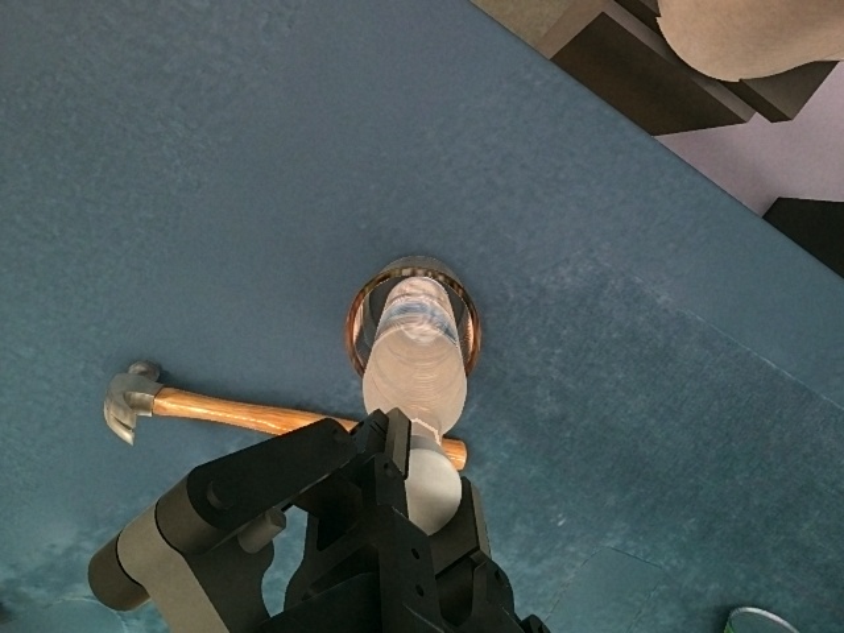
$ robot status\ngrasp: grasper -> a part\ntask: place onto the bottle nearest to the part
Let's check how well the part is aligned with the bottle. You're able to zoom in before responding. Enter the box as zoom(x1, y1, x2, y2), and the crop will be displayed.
zoom(300, 330, 530, 560)
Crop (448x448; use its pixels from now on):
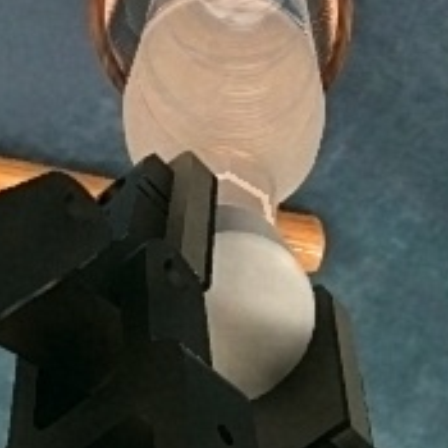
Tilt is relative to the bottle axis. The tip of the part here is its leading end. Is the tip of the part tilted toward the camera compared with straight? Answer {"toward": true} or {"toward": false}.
{"toward": false}
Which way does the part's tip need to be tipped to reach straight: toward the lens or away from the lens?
Toward the lens, by 8°.
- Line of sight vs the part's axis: 26 deg
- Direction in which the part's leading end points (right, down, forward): [-0.19, -0.13, 0.97]
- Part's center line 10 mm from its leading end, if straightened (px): (211, 319)
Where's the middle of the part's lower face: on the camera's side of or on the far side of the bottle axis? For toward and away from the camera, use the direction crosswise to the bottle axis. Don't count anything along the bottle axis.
Camera's side
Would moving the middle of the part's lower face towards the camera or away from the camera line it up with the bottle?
Away
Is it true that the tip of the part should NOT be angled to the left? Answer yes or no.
yes
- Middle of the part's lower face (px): (213, 287)
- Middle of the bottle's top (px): (218, 225)
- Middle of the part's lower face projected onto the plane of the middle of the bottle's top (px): (218, 197)
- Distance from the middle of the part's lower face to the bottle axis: 7 mm
